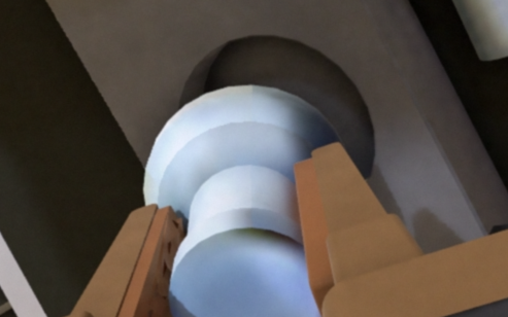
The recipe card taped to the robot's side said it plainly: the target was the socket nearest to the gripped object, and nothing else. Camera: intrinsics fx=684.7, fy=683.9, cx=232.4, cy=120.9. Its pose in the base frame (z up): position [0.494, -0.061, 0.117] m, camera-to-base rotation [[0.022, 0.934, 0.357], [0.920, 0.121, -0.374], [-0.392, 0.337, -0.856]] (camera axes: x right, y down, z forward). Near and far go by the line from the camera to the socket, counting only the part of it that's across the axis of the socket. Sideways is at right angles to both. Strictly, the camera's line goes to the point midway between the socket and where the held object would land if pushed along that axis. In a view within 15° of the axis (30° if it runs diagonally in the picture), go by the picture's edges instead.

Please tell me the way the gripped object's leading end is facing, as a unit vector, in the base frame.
[0.02, -0.38, -0.93]
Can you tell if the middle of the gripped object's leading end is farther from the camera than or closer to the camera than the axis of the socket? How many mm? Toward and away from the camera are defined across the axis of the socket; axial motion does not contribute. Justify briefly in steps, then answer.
Leading end at (248, 182), socket at (270, 137)
Gap along the axis ≈ 8.3 mm
Pushed straight in, it lands at (266, 162)
Its miss has a component of 21.8 px farther from the camera
Scale that way ≈ 4.94 px/mm
Offset = 21.8 / 4.94 = 4.4 mm
So: farther, 4.4 mm
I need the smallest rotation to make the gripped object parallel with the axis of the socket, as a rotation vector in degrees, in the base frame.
[22, 1, 0]
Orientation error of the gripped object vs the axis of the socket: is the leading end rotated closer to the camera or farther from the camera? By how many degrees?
farther, 15 degrees
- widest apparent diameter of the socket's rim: 209 px
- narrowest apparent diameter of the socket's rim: 181 px
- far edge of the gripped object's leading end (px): (190, 253)
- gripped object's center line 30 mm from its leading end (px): (249, 285)
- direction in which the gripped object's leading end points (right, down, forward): [0.02, -0.34, 0.94]
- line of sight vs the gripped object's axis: 25 degrees
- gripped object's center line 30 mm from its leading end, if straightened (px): (160, 279)
